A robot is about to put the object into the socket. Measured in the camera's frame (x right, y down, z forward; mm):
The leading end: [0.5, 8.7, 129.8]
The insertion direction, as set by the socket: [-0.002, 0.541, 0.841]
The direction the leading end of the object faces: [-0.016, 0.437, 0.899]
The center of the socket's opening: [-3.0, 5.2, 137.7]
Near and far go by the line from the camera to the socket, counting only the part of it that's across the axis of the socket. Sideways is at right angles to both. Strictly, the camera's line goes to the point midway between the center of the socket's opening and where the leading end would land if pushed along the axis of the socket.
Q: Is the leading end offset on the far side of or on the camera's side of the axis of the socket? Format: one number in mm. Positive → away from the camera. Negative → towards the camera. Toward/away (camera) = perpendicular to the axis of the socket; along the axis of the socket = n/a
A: -7.2
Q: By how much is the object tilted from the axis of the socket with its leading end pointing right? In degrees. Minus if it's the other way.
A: -1
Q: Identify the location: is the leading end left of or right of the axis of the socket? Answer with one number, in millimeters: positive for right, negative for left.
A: 3.4
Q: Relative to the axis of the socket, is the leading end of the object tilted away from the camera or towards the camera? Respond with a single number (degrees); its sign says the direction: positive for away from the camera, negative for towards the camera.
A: 7
